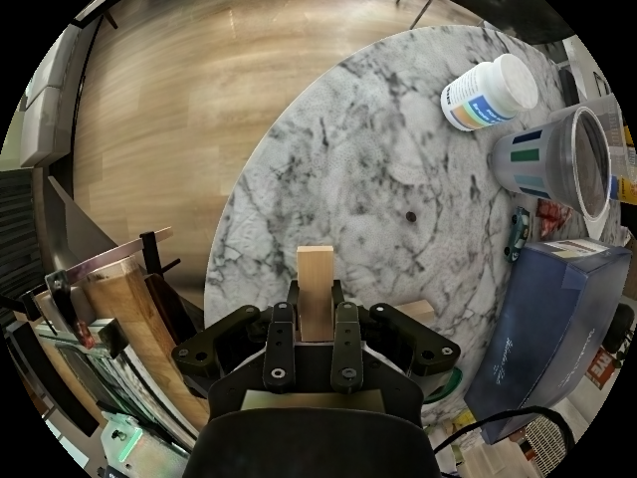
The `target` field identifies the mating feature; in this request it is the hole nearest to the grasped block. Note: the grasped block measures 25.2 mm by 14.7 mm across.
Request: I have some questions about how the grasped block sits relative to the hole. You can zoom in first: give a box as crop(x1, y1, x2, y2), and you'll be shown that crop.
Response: crop(230, 210, 410, 390)
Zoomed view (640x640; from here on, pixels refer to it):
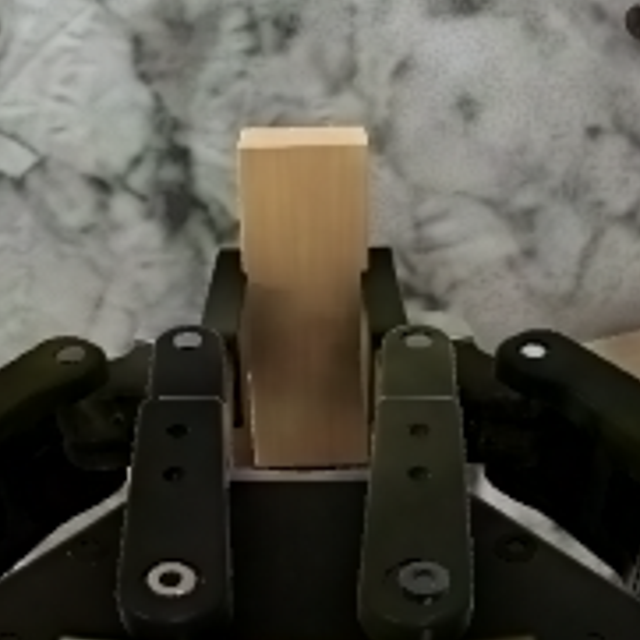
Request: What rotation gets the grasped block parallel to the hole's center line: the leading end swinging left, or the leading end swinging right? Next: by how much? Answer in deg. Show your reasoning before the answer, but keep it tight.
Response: Leading end at (310, 448)
50 mm back along its center line: (305, 254)
If it were straight, that would be at (319, 257)
The difference has a component of 13.6 px left
At about 4.86 px/mm, that's 13.6 / 4.86 = 2.8 mm
Its rear end leans asin(2.8 / 50) = 3° that way, so its leading end points right
Final answer: 3° left
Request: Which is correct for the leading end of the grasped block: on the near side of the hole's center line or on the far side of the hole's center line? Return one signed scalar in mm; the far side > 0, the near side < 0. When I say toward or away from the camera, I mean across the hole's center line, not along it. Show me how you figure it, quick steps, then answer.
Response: Leading end at (310, 448), hole at (307, 491)
Gap along the axis ≈ 5.5 mm
Pushed straight in, it lands at (310, 465)
Its miss has a component of 25.2 px to the far side
Scale that way ≈ 2.73 px/mm
Offset = 25.2 / 2.73 = 9.2 mm
Final answer: 9.2
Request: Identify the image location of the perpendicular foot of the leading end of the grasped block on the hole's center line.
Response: (308, 473)
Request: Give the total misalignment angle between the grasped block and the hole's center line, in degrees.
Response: 4
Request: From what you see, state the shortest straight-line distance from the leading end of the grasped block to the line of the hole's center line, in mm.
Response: 9.2
